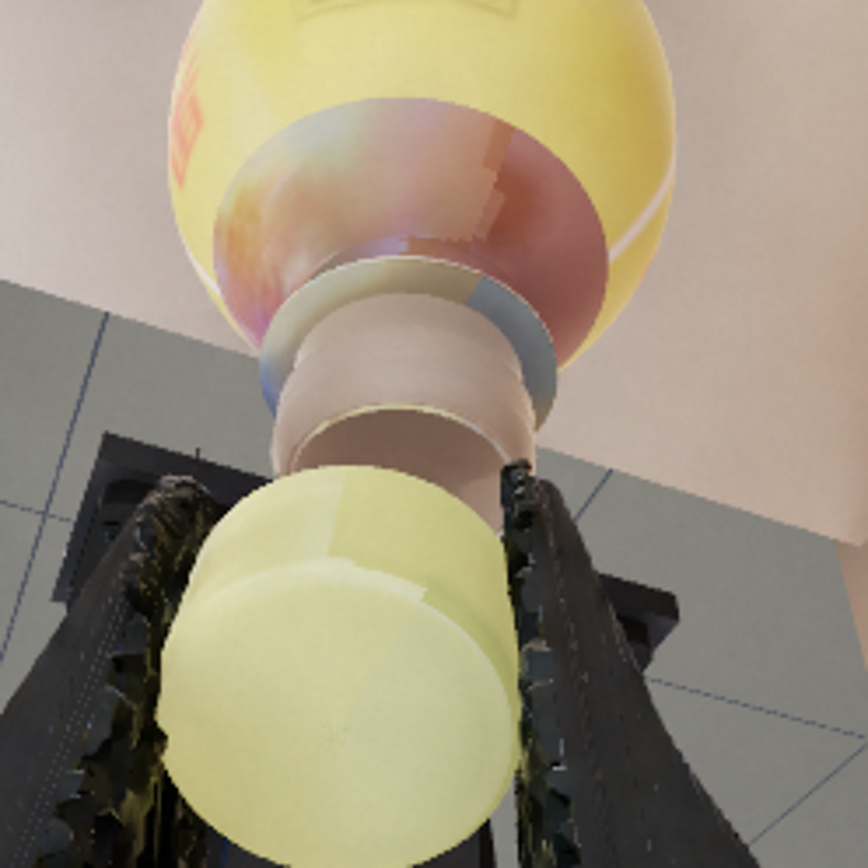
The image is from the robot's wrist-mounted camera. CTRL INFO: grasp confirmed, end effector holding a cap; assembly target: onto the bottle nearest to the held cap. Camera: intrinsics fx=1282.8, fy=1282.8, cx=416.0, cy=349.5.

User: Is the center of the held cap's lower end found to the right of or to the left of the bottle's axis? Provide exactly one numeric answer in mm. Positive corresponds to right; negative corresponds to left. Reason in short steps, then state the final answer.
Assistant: Leading end at (357, 616), bottle at (401, 487)
Gap along the axis ≈ 16.7 mm
Pushed straight on, it lands at (369, 480)
Its miss has a component of 32.6 px left
Scale that way ≈ 9.97 px/mm
Offset = 32.6 / 9.97 = 3.3 mm
So: -3.3

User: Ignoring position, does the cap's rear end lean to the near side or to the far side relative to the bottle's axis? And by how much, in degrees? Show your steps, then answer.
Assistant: If it were straight, the cap would be seen about 53° from end-on
It's seen about 33° from end-on
Its rear end leans 53 - 33 = 20° to the near side, so its leading end points to the far side
So: 20° to the near side

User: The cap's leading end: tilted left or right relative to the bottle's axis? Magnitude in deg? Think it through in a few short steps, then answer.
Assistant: Leading end at (357, 616)
10 mm back along its center line: (344, 682)
If it were straight, that would be at (349, 713)
The difference has a component of 6.3 px left
At about 11.94 px/mm, that's 6.3 / 11.94 = 0.5 mm
Its rear end leans asin(0.5 / 10) = 3° that way, so its leading end points right
So: 3° right

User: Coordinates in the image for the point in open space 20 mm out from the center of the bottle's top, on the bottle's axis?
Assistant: (391, 654)

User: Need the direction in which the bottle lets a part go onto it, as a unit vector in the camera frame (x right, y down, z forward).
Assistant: [0.04, -0.66, 0.75]

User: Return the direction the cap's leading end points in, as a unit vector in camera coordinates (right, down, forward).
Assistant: [0.06, -0.35, 0.93]

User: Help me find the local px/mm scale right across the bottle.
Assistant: 9.9
